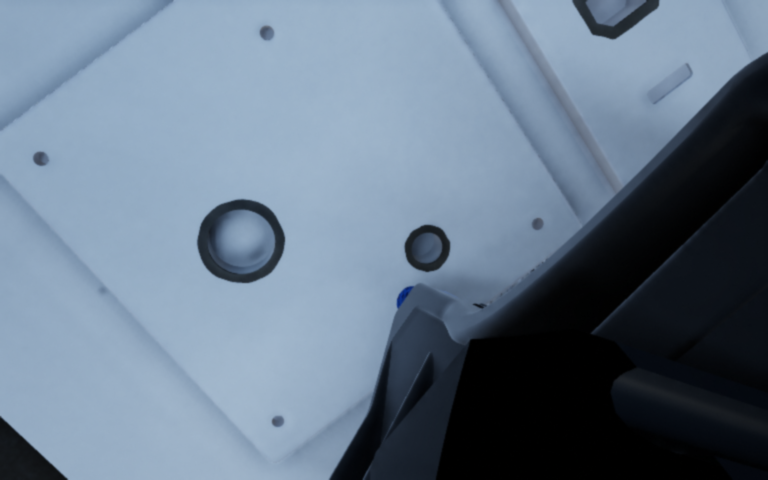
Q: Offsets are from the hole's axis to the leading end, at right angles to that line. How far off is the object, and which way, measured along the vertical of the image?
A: 10.4 mm toward the bottom

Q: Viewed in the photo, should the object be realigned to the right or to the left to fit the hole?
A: Right
